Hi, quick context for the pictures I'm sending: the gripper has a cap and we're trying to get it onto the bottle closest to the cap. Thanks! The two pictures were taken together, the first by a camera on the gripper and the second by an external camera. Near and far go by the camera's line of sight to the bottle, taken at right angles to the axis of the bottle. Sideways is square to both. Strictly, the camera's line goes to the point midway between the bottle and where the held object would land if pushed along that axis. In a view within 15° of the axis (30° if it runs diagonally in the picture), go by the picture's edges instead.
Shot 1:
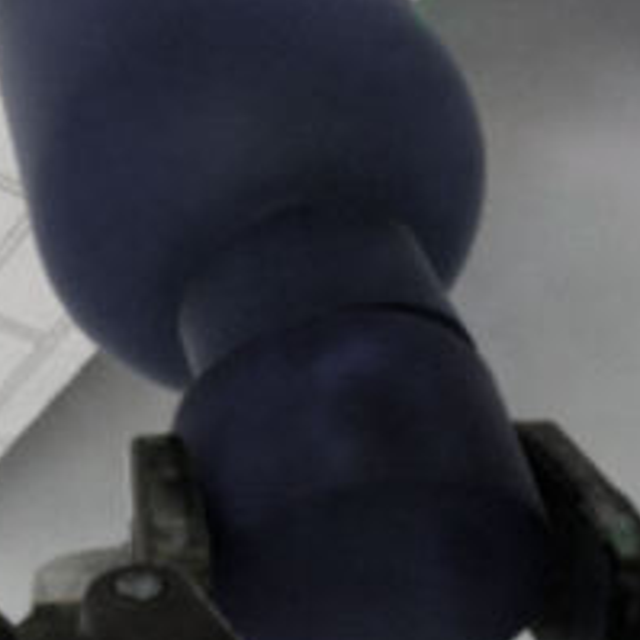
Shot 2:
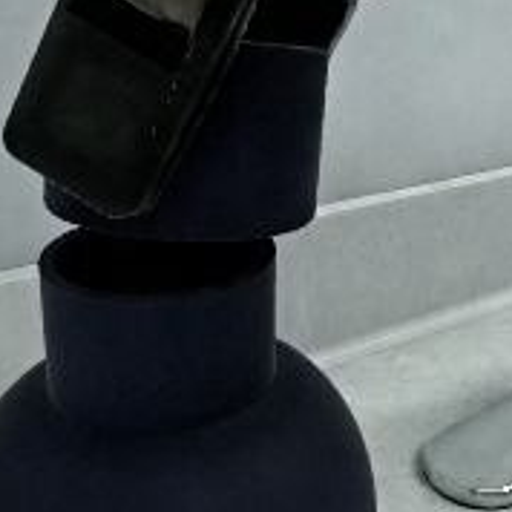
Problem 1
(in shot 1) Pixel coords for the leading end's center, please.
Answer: [330, 428]
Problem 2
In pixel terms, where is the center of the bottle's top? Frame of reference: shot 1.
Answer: [346, 404]
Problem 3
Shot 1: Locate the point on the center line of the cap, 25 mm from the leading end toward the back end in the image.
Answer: [366, 582]
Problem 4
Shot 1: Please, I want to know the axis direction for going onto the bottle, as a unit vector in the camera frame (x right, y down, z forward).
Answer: [-0.13, -0.70, 0.70]
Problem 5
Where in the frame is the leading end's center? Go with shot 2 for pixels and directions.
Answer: [183, 208]
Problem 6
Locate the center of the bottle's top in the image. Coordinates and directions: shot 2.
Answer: [160, 249]
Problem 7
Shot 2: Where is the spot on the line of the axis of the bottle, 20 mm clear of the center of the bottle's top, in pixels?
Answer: [155, 127]
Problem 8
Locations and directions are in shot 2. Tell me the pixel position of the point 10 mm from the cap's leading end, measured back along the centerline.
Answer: [187, 147]
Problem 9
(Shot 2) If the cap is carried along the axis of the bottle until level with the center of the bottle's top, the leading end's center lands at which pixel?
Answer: [184, 241]
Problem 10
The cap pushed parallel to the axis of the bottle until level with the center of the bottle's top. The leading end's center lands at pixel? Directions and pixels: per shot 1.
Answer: [317, 397]
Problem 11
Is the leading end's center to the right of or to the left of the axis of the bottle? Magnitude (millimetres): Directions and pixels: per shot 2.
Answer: right, 3.9 mm
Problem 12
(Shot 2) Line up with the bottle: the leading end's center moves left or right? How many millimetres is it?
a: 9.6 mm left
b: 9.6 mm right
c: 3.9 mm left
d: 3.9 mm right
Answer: c
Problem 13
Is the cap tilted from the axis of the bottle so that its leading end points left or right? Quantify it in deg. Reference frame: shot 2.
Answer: left, 5°
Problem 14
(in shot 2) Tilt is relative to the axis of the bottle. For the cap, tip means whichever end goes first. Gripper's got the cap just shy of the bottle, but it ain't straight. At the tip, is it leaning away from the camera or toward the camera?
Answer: Toward
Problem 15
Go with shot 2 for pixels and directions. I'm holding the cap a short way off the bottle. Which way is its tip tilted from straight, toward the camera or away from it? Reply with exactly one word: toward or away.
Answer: toward
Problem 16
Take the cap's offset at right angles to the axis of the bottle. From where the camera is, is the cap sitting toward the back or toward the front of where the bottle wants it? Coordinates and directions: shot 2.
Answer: back
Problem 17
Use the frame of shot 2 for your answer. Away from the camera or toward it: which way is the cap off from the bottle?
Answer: away
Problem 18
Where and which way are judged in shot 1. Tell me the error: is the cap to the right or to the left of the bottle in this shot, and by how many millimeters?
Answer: To the left, 3.1 millimeters
